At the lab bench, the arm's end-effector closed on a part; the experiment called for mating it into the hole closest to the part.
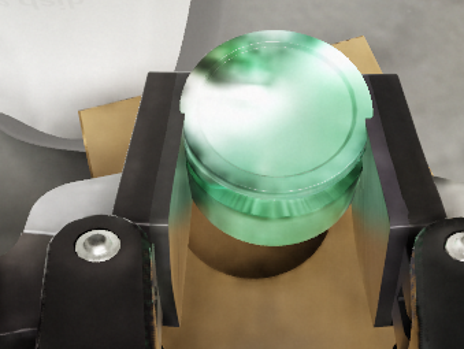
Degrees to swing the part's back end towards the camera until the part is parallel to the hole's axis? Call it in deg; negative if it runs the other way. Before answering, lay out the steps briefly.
Lower end at [272, 165]
10 mm back along its center line: [273, 137]
If it were straight, that would be at [272, 140]
The difference has a component of 2.6 px further from the camera
At about 5.47 px/mm, that's 2.6 / 5.47 = 0.5 mm
Its back end leans asin(0.5 / 10) = 3° that way, so its lower end points nearer to the camera
So: 3

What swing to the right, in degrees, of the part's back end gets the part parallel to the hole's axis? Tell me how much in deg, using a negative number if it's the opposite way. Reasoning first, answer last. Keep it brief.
Lower end at [272, 165]
10 mm back along its center line: [273, 137]
If it were straight, that would be at [272, 140]
The difference has a component of 1.0 px to the right
At about 6.19 px/mm, that's 1.0 / 6.19 = 0.2 mm
Its back end leans asin(0.2 / 10) = 1° that way, so its lower end points to the left
So: -1
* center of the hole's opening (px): [253, 203]
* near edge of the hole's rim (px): [254, 278]
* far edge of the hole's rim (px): [252, 133]
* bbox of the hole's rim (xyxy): [174, 133, 332, 278]
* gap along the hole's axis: 24.6 mm
